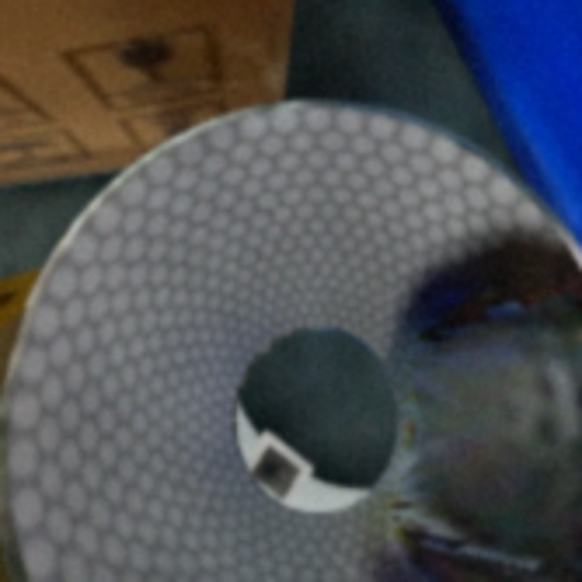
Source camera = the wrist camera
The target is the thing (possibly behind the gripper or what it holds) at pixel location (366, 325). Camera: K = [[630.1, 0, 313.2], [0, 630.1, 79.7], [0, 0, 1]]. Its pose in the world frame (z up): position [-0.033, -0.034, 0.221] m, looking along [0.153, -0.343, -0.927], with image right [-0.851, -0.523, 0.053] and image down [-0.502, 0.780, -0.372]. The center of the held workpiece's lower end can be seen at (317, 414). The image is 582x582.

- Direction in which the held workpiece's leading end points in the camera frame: [0.00, 0.58, 0.82]
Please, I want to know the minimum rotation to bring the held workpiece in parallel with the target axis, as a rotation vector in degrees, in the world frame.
[-10, -10, 0]
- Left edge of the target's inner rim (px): (217, 325)
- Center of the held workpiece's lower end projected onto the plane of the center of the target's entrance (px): (308, 395)
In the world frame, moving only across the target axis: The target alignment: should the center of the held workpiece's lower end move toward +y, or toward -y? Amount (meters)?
0.020 m -y
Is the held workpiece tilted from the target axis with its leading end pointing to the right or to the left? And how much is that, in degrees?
3° right
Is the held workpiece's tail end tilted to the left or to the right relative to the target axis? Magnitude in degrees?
3° left
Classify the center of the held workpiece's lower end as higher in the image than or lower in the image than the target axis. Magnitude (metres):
0.015 m lower
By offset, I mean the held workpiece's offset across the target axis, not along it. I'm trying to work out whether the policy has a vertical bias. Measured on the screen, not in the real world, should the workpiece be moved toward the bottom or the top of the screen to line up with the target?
Top
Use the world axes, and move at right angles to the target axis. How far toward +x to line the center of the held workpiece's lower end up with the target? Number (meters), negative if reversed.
-0.004
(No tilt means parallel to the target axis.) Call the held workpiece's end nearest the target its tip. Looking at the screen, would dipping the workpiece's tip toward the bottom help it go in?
No
